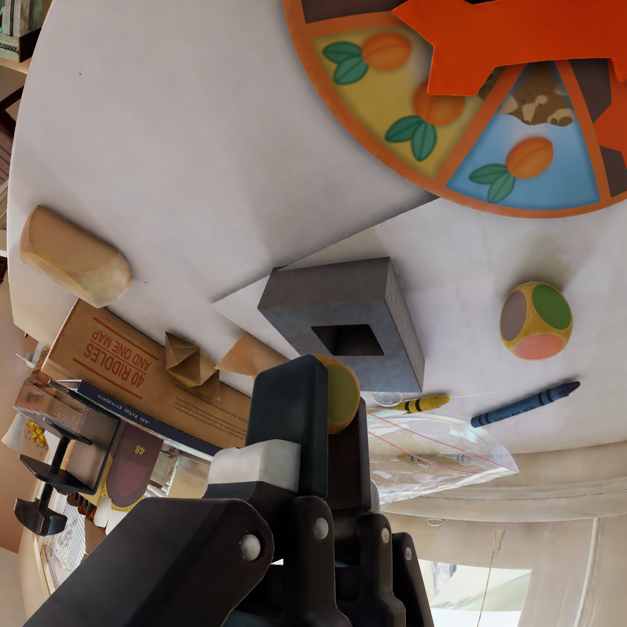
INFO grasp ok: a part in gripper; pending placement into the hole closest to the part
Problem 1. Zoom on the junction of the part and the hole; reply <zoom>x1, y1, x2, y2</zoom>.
<zoom>220, 250, 390, 420</zoom>
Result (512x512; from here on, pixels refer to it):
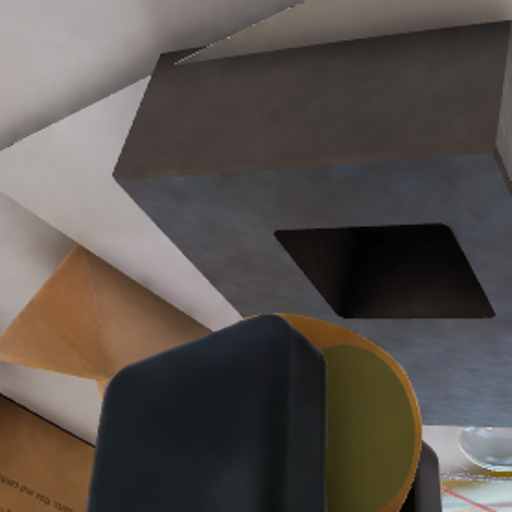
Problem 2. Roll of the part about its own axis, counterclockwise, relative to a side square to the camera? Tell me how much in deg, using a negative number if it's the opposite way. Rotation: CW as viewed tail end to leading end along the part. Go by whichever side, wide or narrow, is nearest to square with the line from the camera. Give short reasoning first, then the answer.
Across its leading end, its midline runs from [247, 312] to [381, 394]
Square to the camera, that would run from [231, 328] to [404, 381]
So it's rolled about 33° clockwise
Final answer: -33
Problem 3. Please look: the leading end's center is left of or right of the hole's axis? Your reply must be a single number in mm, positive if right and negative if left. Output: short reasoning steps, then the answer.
Leading end at [317, 355], hole at [388, 276]
Gap along the axis ≈ 13.7 mm
Pushed straight in, it lands at [343, 245]
Its miss has a component of 49.9 px left
Scale that way ≈ 8.76 px/mm
Offset = 49.9 / 8.76 = 5.7 mm
Final answer: -5.7
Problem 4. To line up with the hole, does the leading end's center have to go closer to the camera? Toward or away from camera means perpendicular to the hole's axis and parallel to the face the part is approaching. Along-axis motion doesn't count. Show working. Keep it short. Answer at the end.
Leading end at [317, 355], hole at [388, 276]
Gap along the axis ≈ 13.7 mm
Pushed straight in, it lands at [343, 245]
Its miss has a component of 20.3 px closer to the camera
Scale that way ≈ 4.22 px/mm
Offset = 20.3 / 4.22 = 4.8 mm
Final answer: No
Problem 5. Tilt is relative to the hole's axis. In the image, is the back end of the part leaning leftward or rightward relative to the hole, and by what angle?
Leftward, 4°
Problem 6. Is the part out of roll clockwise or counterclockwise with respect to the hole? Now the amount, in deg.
Counterclockwise, 26°
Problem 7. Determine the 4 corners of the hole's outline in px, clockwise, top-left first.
[269, 230], [447, 222], [498, 318], [340, 318]
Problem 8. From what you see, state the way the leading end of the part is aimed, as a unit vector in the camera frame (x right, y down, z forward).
[0.29, -0.81, 0.52]
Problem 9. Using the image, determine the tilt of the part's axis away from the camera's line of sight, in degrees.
67°
